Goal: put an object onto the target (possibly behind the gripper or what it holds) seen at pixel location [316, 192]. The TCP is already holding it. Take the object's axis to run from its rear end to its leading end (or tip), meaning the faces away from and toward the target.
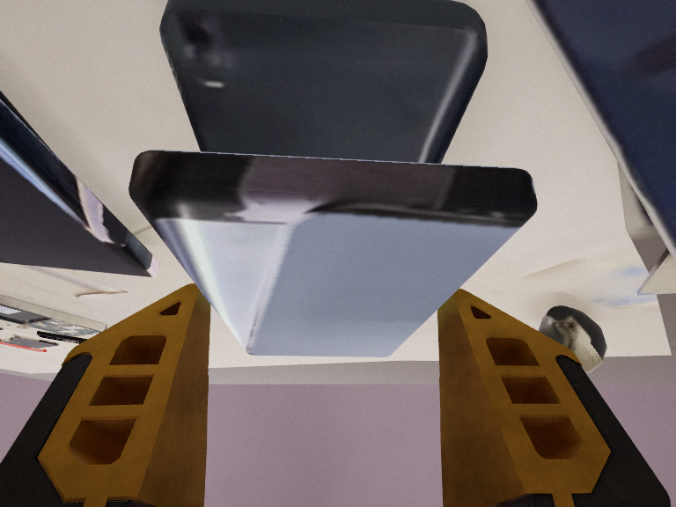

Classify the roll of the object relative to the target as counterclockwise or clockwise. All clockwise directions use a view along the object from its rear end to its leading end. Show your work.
Across its leading end, its midline runs from [203, 283] to [431, 288]
Matched to the target, that would run from [204, 284] to [432, 287]
So it's rolled about 2° clockwise
Final answer: Clockwise

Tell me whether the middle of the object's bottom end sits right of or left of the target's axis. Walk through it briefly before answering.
Leading end at [319, 286], target at [316, 192]
Gap along the axis ≈ 32.2 mm
Pushed straight on, it lands at [330, 194]
Its miss has a component of 14.5 px right
Scale that way ≈ 3.03 px/mm
Offset = 14.5 / 3.03 = 4.8 mm
Final answer: Right

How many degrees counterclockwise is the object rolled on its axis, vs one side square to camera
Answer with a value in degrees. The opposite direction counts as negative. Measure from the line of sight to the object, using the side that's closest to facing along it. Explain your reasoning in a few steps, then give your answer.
Across its leading end, its midline runs from [203, 283] to [431, 288]
Square to the camera, that would run from [204, 285] to [432, 286]
So it's rolled about 3° clockwise
Final answer: -3

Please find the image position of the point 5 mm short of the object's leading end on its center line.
[319, 302]

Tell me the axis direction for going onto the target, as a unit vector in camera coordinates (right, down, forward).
[0.10, -0.91, 0.40]

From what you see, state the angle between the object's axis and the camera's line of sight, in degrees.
71
